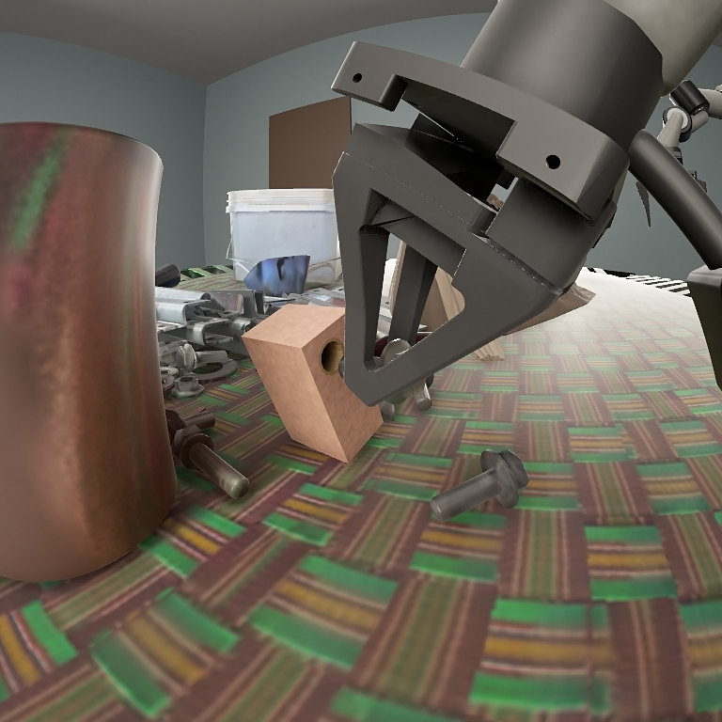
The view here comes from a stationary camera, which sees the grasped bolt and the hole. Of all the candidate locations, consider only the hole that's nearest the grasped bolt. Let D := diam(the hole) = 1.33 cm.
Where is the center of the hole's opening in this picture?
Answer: (332, 356)
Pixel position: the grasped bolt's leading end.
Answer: (344, 366)
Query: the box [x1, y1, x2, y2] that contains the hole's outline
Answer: [321, 341, 342, 372]
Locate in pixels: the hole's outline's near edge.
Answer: (321, 354)
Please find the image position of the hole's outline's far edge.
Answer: (342, 359)
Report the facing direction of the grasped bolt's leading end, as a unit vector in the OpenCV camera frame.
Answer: [-0.78, -0.06, 0.63]
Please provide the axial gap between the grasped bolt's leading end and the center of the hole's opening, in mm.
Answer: 1.5
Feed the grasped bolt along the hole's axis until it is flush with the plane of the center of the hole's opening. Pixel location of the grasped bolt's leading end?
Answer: (341, 366)
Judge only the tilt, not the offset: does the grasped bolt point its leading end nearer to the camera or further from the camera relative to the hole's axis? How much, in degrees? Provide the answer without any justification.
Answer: 2° further
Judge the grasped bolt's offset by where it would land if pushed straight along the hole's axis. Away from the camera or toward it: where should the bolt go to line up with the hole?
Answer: Toward it
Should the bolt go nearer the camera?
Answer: Yes
